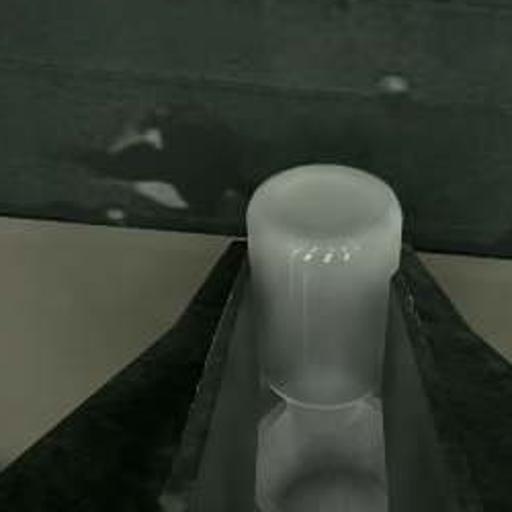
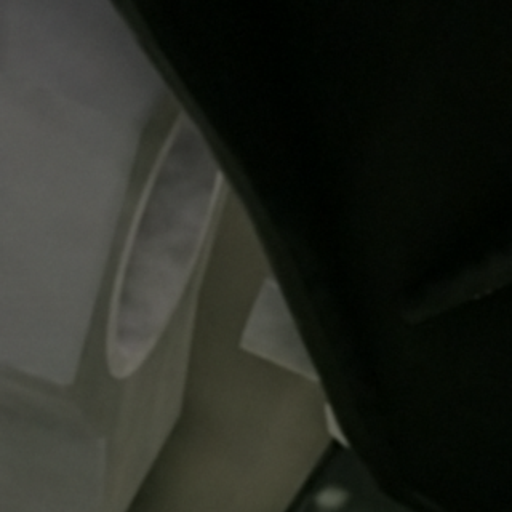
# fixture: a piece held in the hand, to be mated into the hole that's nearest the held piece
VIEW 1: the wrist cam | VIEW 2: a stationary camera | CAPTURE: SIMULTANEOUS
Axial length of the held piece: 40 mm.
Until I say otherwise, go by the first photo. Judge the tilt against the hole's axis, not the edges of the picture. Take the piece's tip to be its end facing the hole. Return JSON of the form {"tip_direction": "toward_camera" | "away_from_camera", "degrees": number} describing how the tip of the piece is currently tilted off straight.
{"tip_direction": "toward_camera", "degrees": 6.4}
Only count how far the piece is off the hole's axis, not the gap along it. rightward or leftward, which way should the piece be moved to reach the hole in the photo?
rightward
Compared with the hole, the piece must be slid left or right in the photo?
Right
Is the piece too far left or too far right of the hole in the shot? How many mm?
Left, 1.5 mm
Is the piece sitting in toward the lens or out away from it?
out
